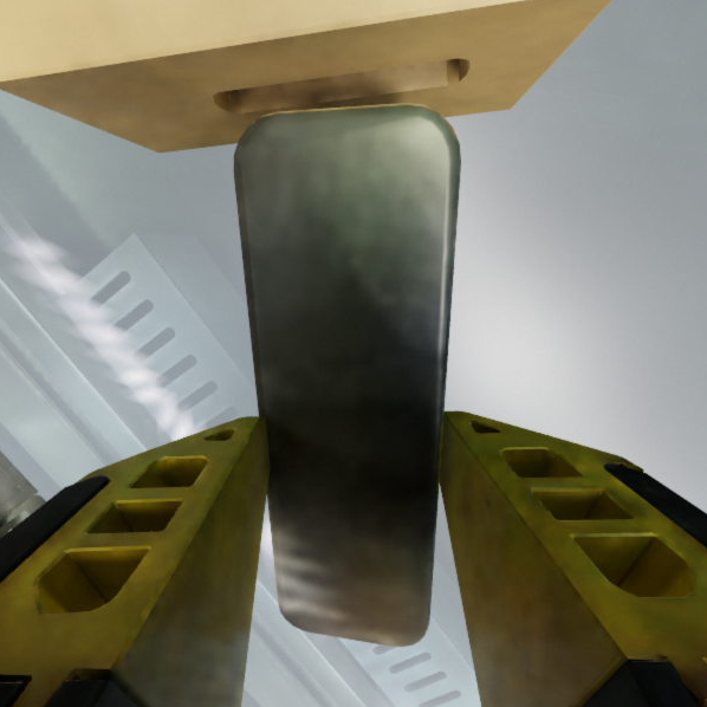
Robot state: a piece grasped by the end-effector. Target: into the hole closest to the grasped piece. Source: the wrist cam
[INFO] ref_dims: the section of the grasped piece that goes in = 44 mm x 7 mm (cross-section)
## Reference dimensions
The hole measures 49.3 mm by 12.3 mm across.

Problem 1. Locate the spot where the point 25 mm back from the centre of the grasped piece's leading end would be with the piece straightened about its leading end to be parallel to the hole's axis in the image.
[352, 247]
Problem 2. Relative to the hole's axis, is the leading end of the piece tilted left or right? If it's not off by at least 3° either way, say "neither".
Right
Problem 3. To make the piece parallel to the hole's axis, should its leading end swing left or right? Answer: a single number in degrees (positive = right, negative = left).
-4
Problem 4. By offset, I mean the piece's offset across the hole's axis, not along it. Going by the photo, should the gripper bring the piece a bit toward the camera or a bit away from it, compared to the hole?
A bit away from the camera, 5.4 mm.
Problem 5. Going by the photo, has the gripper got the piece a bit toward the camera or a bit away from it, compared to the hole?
A bit toward the camera, 5.4 mm.
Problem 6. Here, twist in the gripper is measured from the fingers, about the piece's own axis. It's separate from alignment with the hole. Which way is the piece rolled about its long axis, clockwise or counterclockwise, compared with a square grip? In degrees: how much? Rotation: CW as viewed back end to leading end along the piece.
11° counterclockwise
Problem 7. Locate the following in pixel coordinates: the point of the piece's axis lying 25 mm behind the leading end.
[344, 247]
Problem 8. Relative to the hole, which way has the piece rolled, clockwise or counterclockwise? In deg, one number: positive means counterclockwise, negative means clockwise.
5
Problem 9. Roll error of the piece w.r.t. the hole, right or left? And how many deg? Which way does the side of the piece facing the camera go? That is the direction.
5° left
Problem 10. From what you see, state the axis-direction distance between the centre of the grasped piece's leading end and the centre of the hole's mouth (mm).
5.1
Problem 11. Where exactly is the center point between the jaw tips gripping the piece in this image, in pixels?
[348, 430]
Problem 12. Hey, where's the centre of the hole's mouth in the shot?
[338, 88]
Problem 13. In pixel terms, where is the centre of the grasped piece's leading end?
[341, 108]
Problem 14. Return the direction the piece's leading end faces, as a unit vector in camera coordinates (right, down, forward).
[-0.02, -0.94, -0.33]
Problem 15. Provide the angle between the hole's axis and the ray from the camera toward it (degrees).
71
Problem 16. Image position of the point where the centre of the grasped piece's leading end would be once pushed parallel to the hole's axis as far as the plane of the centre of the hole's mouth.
[339, 77]
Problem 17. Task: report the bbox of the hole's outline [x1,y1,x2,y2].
[203, 55, 475, 115]
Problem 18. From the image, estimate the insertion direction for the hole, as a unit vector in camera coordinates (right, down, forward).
[-0.09, -0.96, -0.25]
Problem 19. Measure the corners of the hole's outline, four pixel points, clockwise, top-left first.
[203, 94], [475, 55], [462, 83], [229, 115]
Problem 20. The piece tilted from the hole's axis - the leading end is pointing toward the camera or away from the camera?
Toward
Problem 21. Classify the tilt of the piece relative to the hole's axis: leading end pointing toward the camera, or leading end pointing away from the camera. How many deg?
5° toward
